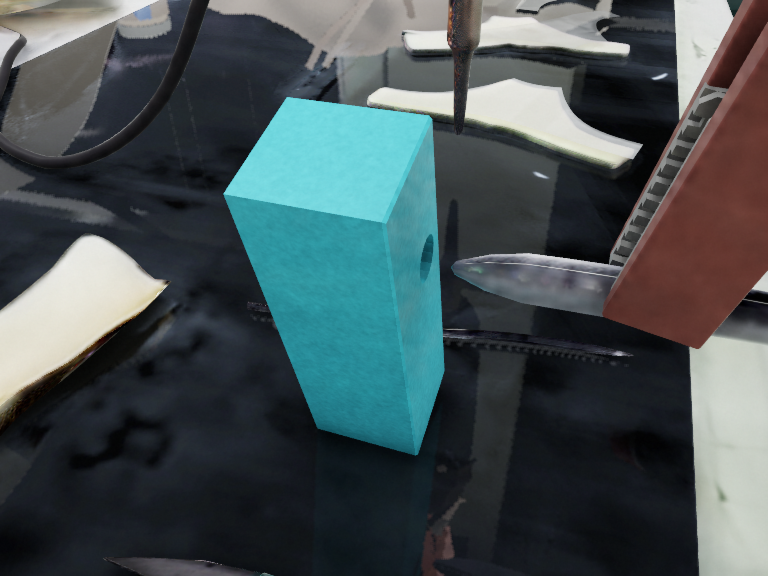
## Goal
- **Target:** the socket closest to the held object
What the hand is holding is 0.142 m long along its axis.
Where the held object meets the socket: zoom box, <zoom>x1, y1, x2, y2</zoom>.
<zoom>390, 150, 630, 390</zoom>
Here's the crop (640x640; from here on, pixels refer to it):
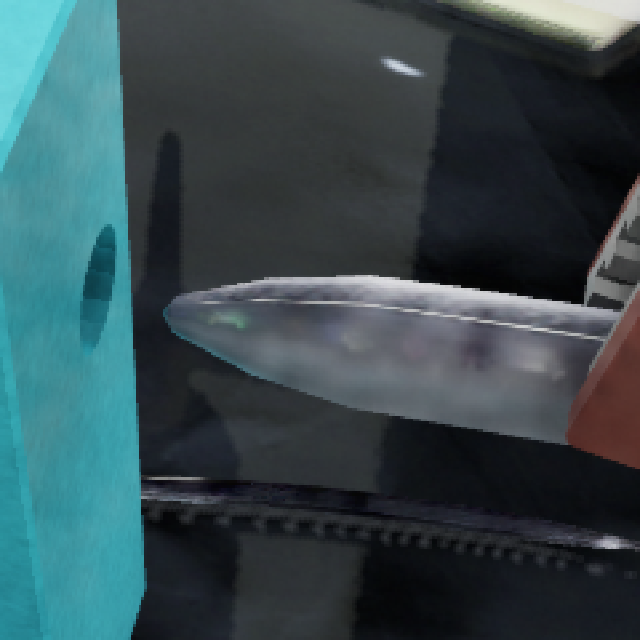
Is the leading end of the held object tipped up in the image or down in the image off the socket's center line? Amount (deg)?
down, 1 degree
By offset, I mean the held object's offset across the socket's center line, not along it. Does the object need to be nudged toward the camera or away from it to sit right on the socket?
Toward it
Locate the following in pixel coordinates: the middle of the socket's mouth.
(98, 290)
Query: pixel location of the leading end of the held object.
(162, 311)
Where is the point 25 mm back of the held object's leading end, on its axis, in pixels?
(472, 364)
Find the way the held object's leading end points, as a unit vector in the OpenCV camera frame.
[-0.95, -0.17, 0.27]
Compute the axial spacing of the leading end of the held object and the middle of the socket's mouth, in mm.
4.9 mm
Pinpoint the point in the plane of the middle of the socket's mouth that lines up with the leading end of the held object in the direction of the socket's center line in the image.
(105, 300)
